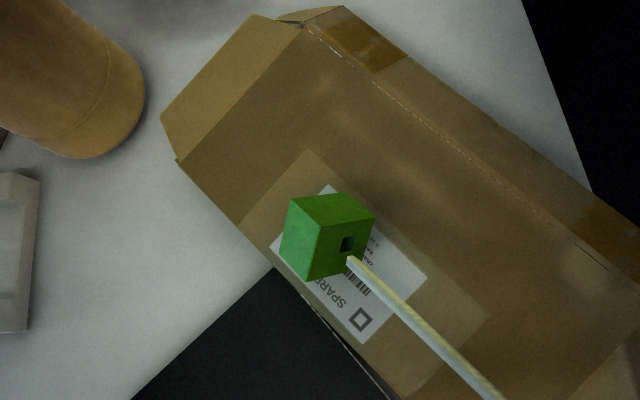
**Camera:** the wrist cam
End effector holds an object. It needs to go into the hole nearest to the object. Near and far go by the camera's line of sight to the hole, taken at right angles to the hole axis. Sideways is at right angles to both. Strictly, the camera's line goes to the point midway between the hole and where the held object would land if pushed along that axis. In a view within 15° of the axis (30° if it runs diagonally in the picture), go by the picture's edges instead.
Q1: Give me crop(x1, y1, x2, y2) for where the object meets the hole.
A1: crop(300, 200, 400, 300)
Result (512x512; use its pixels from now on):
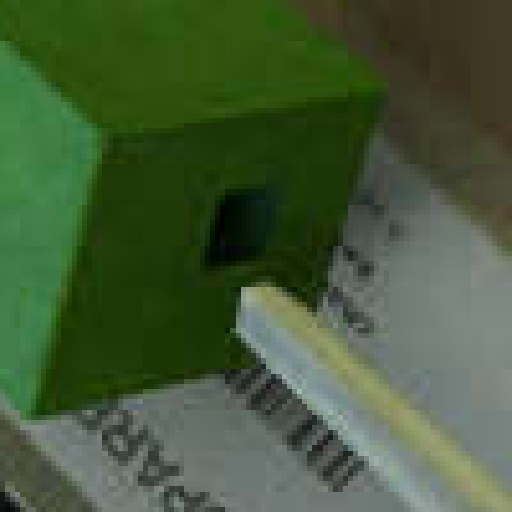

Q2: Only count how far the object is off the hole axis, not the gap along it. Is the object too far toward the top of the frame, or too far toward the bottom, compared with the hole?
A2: Too far toward the bottom

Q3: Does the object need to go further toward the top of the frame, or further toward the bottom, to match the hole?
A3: Further toward the top

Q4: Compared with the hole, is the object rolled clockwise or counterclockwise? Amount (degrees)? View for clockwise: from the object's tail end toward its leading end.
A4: Hard to tell from this view: probably between 28.0° clockwise and 8.0° counterclockwise. A closer look or another angle would help.

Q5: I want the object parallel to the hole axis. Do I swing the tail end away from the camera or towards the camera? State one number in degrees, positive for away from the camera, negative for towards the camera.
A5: +6.5

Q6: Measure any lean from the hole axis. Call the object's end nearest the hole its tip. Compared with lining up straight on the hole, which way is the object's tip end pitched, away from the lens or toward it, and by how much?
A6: Away from the lens, 6.5°

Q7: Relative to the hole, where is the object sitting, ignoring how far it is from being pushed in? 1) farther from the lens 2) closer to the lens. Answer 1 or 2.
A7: 2

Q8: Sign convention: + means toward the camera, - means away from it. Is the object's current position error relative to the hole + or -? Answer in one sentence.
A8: The error is +.

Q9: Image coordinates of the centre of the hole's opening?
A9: [243, 225]

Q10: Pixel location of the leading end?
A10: [252, 306]

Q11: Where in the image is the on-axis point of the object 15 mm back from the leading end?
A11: [351, 401]

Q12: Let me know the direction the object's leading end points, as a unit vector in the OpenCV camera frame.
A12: [-0.50, -0.43, 0.75]

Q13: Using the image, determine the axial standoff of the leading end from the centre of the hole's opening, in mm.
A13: 8

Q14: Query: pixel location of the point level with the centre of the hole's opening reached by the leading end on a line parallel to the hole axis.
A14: [198, 255]
